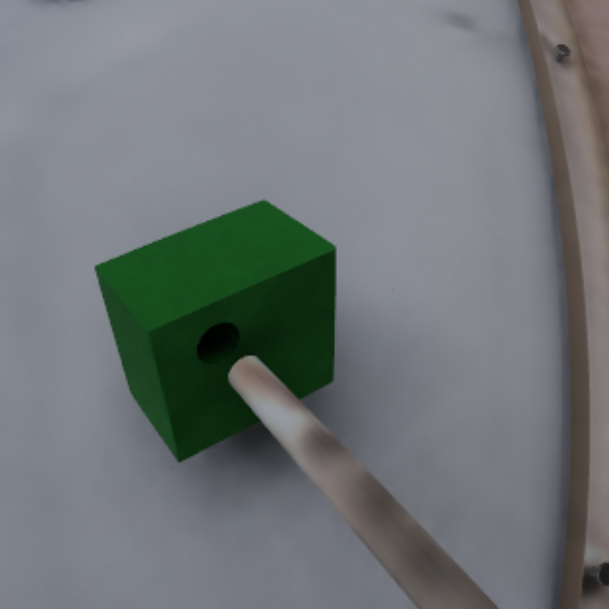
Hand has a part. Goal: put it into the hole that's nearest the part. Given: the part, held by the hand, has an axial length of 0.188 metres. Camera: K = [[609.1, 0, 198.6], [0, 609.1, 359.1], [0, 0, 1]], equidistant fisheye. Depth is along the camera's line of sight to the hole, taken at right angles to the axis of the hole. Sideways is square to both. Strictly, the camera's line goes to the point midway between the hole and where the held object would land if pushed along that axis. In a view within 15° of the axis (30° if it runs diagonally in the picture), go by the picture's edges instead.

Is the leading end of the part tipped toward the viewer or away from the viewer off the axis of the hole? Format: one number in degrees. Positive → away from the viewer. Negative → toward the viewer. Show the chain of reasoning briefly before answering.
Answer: If it were straight, the part would be seen about 50° from end-on
It's seen about 51° from end-on
Its back end leans 51 - 50 = 1° away from the viewer, so its leading end points toward the viewer
Answer: -1
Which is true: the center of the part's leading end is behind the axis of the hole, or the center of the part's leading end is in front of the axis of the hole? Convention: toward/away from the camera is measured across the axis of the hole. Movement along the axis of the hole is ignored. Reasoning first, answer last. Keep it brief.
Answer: Leading end at (244, 371), hole at (218, 343)
Gap along the axis ≈ 5.8 mm
Pushed straight in, it lands at (231, 357)
Its miss has a component of 18.6 px away from the viewer
Scale that way ≈ 2.97 px/mm
Offset = 18.6 / 2.97 = 6.3 mm
Answer: Behind
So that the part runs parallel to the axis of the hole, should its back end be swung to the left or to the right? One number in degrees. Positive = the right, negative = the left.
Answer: 1
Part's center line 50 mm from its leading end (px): (389, 531)
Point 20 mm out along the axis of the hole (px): (268, 396)
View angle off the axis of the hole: 47°
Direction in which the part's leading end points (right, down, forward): [-0.48, -0.56, 0.67]
